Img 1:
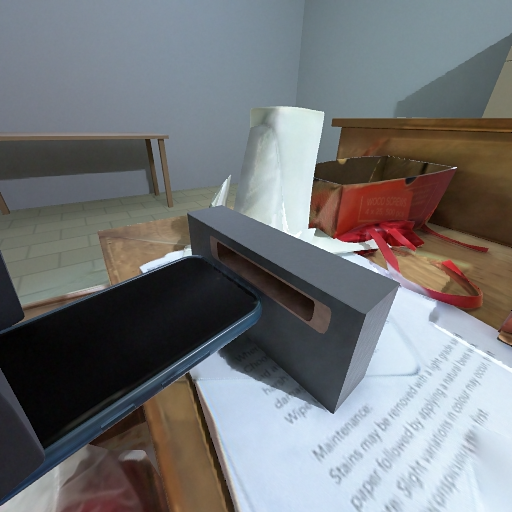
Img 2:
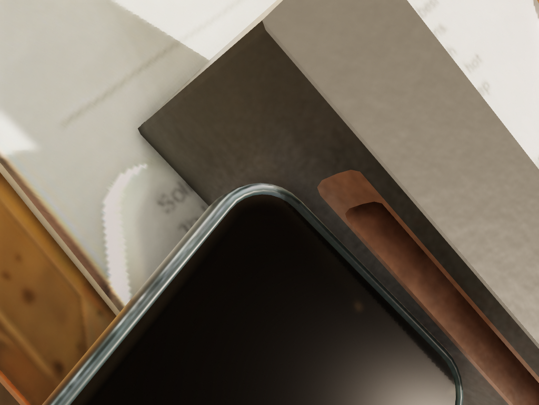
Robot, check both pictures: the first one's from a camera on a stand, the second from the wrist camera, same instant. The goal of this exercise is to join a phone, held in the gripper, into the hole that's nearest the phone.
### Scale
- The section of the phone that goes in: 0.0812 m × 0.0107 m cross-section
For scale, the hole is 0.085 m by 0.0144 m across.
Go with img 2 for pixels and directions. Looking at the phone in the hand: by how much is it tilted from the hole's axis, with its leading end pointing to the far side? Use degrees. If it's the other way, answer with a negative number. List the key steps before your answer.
Leading end at [366, 276]
30 mm back along its center line: [298, 379]
If it were straight, that would be at [299, 376]
The difference has a component of 2.8 px to the far side
At about 1.42 px/mm, that's 2.8 / 1.42 = 2.0 mm
Its rear end leans asin(2.0 / 30) = 4° that way, so its leading end points to the near side
Final answer: -4

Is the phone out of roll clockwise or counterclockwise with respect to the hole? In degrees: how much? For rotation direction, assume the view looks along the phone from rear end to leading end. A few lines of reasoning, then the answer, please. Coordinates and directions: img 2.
Across its leading end, its midline runs from [274, 183] to [449, 360]
Matched to the hole, that would run from [274, 183] to [449, 360]
So it's rolled about 0°
Final answer: 0°

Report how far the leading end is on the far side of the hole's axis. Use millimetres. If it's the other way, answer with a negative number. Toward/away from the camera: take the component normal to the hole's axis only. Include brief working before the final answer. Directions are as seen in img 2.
Img 2: leading end at [366, 276], hole at [471, 333]
Img 1: leading end at [229, 277], hole at [256, 275]
Let g be the gap along the axis, d the offset away from img 2's camera, and s the offset to the right in img 2
s ≈ -27.3 mm
In img 2 it looks 0.3 mm out along the axis: 0.88 g + 0.47 d + 0.05 s = 0.3
In img 1 it looks -6.5 mm across the axis (down is positive): 0.99 d + 0.16 s = -6.5
Solving: g = 3.0 mm, d = -2.2 mm
Final answer: -2.2
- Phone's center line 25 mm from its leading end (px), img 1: [197, 294]
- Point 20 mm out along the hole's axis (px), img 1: [229, 288]
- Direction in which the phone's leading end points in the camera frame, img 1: [0.73, -0.36, 0.58]
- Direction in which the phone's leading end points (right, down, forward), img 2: [0.57, -0.72, 0.41]
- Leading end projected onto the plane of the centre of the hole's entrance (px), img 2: [372, 267]
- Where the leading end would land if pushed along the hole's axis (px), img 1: [232, 276]
